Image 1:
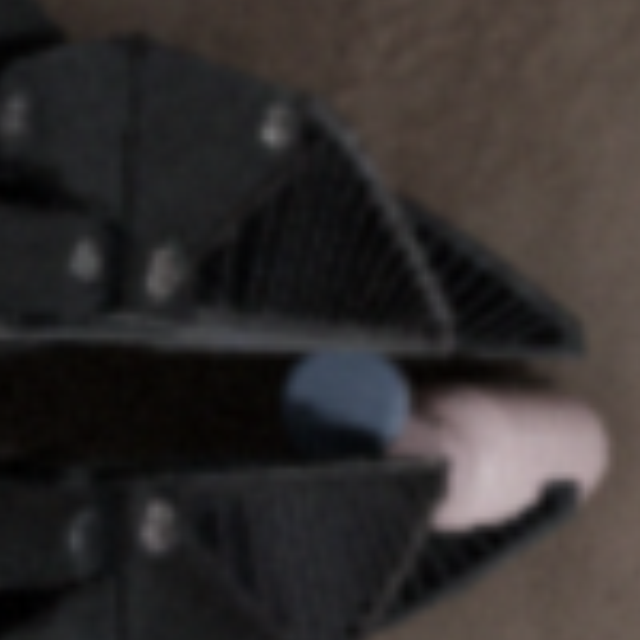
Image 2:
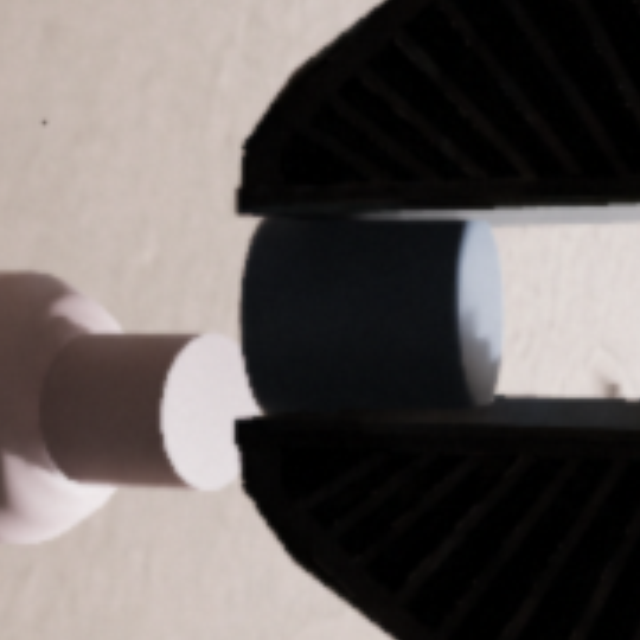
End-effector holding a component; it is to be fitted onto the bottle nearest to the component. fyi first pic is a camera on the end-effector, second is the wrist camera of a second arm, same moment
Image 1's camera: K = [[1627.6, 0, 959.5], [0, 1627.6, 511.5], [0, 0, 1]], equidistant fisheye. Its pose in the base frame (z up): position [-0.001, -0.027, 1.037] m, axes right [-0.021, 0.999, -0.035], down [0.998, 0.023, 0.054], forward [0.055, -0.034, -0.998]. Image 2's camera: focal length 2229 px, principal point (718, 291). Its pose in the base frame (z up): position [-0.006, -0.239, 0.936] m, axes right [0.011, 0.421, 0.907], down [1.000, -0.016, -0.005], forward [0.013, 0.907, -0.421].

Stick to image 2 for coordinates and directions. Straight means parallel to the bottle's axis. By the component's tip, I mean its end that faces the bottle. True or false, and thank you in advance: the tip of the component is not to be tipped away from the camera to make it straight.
False
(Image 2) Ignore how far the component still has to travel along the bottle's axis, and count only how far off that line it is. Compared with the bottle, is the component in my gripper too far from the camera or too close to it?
It's too close to the camera.
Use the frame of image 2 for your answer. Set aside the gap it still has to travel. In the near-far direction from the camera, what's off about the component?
It's too near the camera.
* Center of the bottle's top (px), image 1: (404, 459)
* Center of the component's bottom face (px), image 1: (352, 405)
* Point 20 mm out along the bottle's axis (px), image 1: (345, 463)
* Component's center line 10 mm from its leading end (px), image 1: (343, 404)
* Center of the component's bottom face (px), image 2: (271, 315)
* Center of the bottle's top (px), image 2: (212, 411)
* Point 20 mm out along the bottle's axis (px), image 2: (447, 416)
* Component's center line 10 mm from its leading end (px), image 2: (411, 315)
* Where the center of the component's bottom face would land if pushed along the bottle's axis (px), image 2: (174, 315)
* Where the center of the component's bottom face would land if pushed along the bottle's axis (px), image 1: (377, 405)
